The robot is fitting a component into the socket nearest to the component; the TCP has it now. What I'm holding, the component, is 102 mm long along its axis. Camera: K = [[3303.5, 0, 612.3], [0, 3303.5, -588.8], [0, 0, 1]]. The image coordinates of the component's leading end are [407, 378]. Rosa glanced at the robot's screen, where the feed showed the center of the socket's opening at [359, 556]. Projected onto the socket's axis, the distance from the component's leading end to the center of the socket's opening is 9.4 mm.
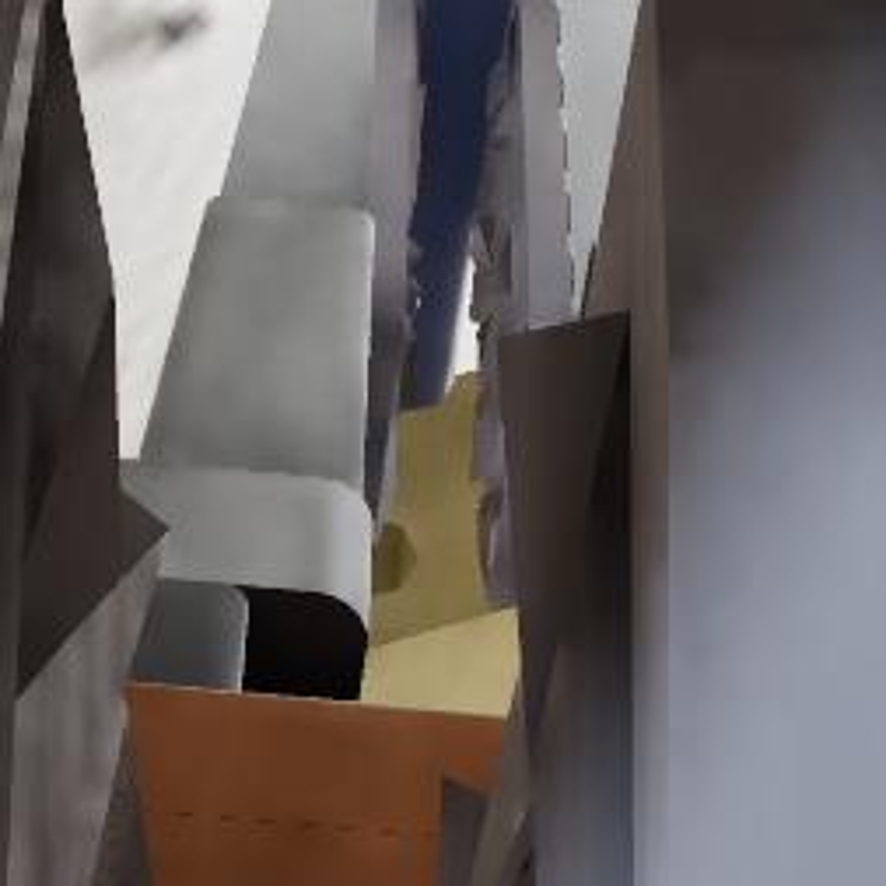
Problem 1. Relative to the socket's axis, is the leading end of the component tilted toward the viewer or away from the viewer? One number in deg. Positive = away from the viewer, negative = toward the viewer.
0
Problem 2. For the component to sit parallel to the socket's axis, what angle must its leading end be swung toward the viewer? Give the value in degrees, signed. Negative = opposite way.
0
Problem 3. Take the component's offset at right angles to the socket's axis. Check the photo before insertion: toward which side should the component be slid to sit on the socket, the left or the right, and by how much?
The left, 2.2 mm
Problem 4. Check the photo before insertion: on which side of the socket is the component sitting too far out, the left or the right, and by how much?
The right, 2.2 mm
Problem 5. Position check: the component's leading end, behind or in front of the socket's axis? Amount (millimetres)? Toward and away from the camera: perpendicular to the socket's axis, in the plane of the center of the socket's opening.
Behind, 4.0 mm
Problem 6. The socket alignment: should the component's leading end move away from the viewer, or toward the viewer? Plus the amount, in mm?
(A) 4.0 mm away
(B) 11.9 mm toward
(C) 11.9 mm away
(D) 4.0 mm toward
D
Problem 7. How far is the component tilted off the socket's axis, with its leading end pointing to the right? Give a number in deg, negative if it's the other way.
-5
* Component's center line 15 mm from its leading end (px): [441, 165]
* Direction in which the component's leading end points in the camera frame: [-0.15, 0.89, 0.42]
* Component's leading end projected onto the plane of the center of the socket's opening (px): [401, 505]
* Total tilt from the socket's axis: 5 degrees
